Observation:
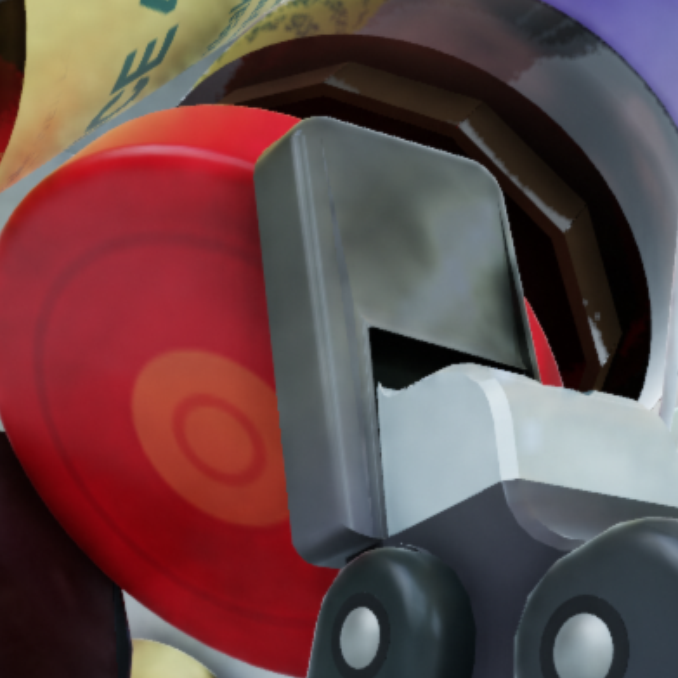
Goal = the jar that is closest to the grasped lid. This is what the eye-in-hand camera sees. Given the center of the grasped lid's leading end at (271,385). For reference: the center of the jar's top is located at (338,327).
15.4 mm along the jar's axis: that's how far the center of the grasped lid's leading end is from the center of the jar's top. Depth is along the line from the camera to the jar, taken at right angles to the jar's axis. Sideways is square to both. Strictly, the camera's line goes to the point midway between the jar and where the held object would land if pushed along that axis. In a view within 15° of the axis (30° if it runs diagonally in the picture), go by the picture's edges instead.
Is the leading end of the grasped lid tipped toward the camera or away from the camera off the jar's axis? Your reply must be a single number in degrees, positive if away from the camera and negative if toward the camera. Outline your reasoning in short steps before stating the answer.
If it were straight, the grasped lid would be seen about 41° from end-on
It's seen about 45° from end-on
Its rear end leans 45 - 41 = 4° away from the camera, so its leading end points toward the camera
Answer: -4
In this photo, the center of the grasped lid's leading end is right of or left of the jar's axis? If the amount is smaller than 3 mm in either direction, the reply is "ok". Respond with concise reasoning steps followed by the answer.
Leading end at (271,385), jar at (338,327)
Gap along the axis ≈ 15.4 mm
Pushed straight on, it lands at (333,322)
Its miss has a component of 6.4 px left
Scale that way ≈ 8.88 px/mm
Offset = 6.4 / 8.88 = 0.7 mm
Answer: ok
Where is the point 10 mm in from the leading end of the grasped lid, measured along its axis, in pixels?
(223,435)
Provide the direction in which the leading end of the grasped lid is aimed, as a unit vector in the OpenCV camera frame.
[0.59, -0.48, 0.65]
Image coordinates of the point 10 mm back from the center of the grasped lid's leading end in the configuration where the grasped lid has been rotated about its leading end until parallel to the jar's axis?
(225,431)
